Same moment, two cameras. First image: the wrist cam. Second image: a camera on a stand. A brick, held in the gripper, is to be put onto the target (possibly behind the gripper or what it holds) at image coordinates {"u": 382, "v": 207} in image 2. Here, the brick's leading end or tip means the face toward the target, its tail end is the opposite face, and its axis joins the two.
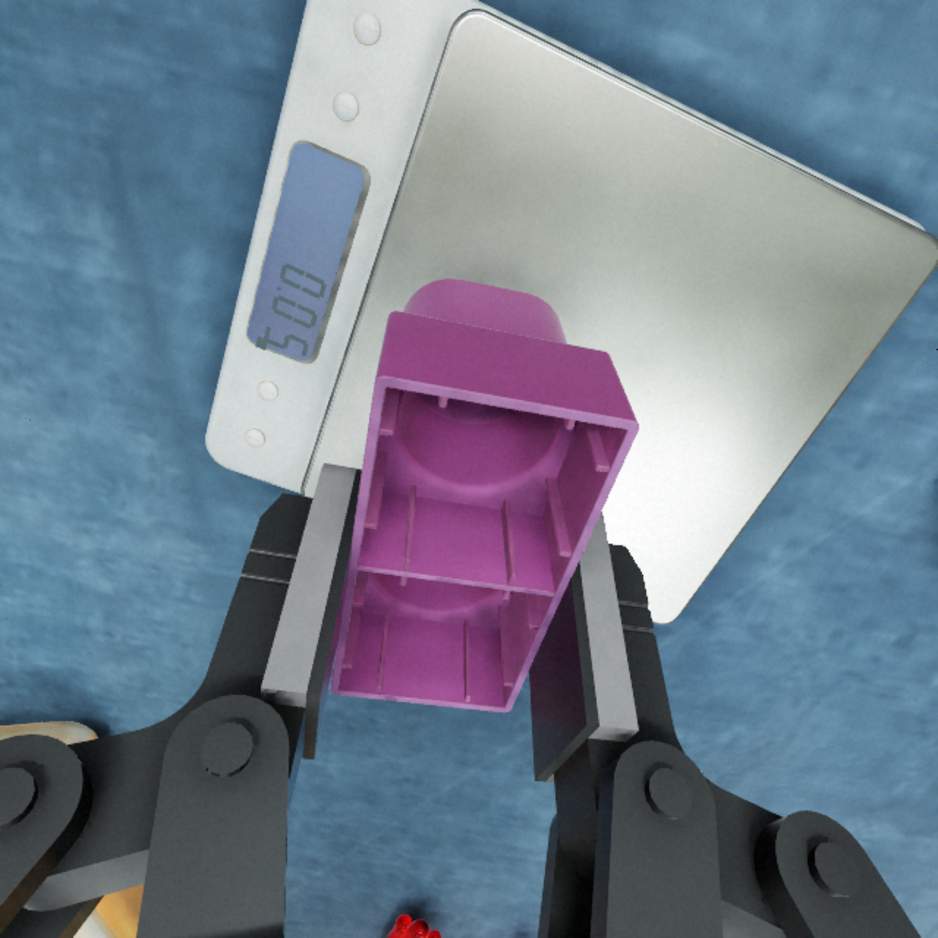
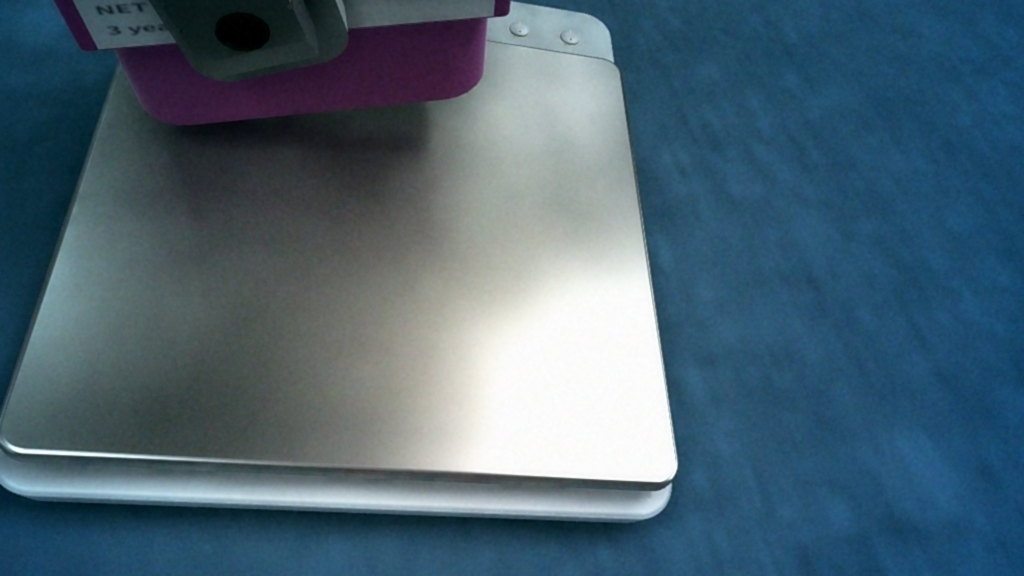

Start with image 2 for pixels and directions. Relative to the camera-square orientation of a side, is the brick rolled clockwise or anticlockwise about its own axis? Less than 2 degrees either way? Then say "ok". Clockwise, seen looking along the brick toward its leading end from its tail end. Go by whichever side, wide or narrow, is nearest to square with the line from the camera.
Clockwise

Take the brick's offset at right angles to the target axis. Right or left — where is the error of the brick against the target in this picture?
Left

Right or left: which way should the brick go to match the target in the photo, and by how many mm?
Right, 13.8 mm

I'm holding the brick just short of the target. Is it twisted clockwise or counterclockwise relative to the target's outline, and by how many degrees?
Counterclockwise, 10 degrees.

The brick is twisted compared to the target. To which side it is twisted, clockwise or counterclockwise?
Counterclockwise

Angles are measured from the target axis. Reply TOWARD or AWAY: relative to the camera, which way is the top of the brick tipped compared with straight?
TOWARD

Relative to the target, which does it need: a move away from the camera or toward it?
toward

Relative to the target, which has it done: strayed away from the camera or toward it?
away

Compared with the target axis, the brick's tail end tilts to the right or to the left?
Left
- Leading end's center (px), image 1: (457, 433)
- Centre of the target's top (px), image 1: (590, 388)
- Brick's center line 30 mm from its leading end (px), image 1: (457, 544)
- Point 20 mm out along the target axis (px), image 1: (609, 428)
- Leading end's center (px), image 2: (314, 52)
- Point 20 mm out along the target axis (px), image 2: (393, 129)
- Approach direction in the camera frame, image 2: [-0.22, 0.53, 0.82]
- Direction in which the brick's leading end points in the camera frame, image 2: [-0.08, 0.46, 0.88]
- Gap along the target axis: 12.2 mm
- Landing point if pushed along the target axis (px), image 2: (313, 101)
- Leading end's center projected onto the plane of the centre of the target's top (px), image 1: (458, 408)
